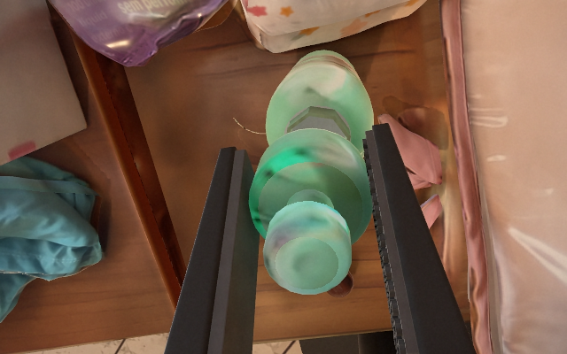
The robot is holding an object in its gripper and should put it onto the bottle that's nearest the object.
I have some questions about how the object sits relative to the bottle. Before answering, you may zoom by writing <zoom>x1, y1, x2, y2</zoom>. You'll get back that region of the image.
<zoom>170, 30, 430, 290</zoom>
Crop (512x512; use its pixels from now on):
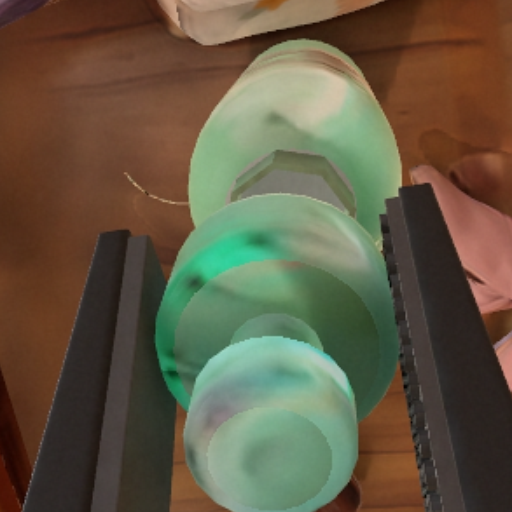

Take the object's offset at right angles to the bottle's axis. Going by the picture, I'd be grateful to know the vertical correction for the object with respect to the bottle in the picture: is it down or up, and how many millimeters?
Down, 3.3 mm

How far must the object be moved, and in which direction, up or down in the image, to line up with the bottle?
3.3 mm down

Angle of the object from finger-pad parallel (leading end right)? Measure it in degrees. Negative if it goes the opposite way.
0

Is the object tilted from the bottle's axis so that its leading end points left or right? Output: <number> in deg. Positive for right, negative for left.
-1

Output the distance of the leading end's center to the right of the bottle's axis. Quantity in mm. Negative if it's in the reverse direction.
0.2

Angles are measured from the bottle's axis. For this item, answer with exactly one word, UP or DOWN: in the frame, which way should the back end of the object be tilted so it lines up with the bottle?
UP
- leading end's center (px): [279, 296]
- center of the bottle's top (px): [289, 226]
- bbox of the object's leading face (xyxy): [170, 192, 390, 390]
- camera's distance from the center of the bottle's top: 18.6 cm
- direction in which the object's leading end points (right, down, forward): [0.08, -0.42, 0.91]
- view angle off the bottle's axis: 15°
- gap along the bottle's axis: 53.3 mm
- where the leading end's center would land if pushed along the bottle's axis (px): [290, 210]
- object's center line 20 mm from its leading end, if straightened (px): [272, 348]
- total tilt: 5°
